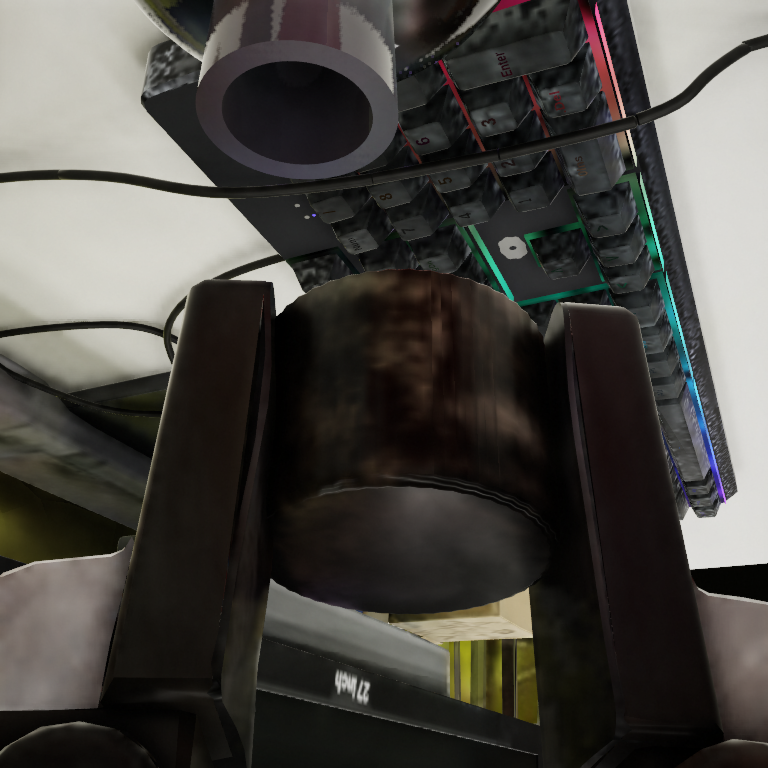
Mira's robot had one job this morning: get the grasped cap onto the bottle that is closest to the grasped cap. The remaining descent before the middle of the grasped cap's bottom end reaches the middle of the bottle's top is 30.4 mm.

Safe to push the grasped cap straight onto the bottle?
No. Tilt the grasped cap's rear end 10.3° away from the camera, pivoting on its leading end. Move the grasped cap 11.9 mm left and 1.2 mm away from the camera. Then push it straight on.

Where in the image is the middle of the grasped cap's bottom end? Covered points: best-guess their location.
[403, 362]

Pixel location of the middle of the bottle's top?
[297, 117]

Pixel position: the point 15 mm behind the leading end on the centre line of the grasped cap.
[401, 501]

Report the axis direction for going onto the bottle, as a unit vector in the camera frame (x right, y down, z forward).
[0.02, -0.90, 0.43]

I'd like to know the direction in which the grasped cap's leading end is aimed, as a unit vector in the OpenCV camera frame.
[0.02, -0.81, 0.59]

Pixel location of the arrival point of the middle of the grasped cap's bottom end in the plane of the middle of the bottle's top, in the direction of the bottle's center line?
[405, 115]
